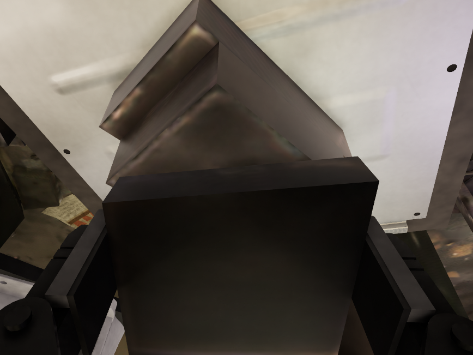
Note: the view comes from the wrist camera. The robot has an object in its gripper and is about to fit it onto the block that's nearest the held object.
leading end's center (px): (233, 268)
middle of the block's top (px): (234, 192)
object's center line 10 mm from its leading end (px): (233, 290)
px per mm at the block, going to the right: 2.2
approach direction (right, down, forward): [0.04, -0.72, 0.69]
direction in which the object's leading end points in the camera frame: [0.06, -0.41, 0.91]
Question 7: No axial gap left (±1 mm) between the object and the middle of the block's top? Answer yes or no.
no
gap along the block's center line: 40.1 mm
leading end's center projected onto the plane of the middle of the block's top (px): (232, 182)
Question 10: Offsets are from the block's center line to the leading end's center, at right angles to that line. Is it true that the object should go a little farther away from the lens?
Yes
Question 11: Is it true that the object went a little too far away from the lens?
No
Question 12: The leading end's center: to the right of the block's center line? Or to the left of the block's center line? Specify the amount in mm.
0.5 mm left
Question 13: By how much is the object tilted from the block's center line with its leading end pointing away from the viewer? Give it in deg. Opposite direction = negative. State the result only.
22
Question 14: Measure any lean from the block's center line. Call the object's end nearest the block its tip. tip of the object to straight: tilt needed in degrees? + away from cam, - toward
-22°
